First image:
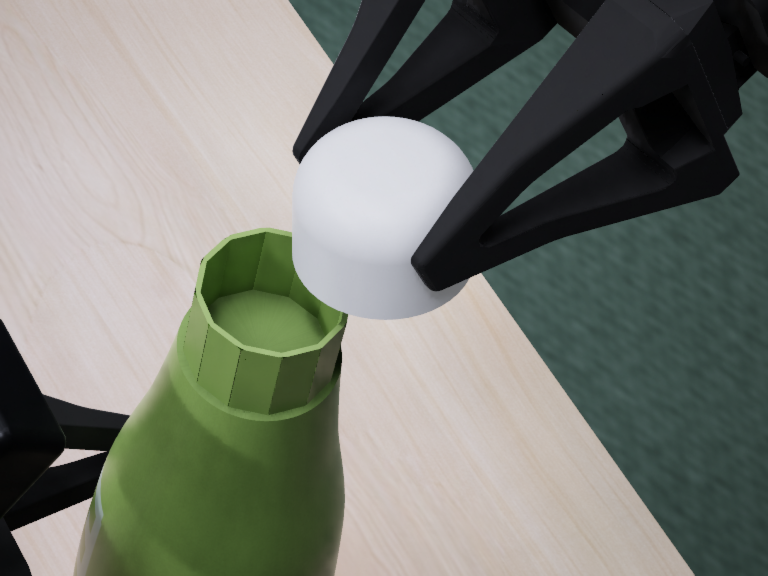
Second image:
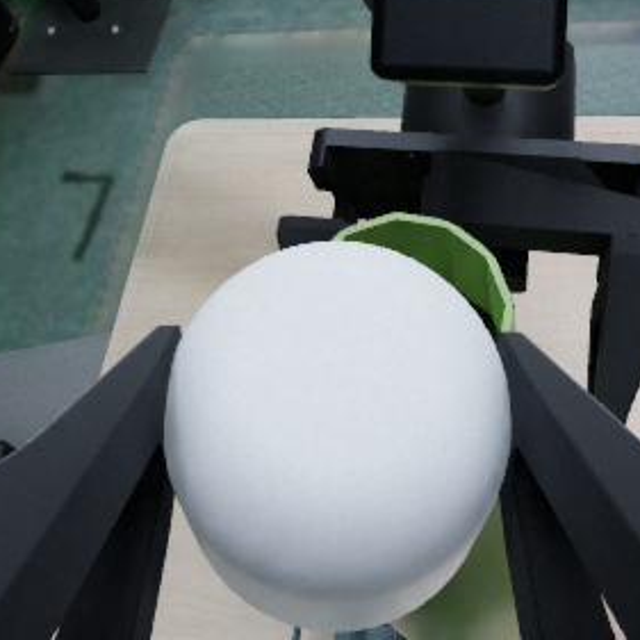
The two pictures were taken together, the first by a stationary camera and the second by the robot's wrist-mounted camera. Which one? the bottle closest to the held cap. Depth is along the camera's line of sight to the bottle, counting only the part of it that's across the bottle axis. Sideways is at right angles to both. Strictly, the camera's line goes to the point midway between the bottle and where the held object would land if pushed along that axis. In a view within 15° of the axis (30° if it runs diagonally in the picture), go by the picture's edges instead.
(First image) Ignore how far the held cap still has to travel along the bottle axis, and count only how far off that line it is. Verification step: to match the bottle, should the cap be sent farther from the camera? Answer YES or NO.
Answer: NO

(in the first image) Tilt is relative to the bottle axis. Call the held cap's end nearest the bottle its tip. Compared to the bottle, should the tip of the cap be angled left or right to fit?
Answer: Left.

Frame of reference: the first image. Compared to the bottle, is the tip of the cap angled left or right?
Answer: Right.

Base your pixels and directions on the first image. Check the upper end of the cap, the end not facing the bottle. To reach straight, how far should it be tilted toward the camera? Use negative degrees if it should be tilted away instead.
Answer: 6.0°

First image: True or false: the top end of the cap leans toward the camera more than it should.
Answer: False

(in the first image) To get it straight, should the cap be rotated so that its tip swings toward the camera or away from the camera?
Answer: Away from the camera

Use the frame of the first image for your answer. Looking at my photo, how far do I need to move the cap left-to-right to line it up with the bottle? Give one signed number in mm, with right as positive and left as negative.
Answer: -22.6 mm

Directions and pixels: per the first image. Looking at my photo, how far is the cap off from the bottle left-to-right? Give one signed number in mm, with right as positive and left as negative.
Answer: +22.6 mm
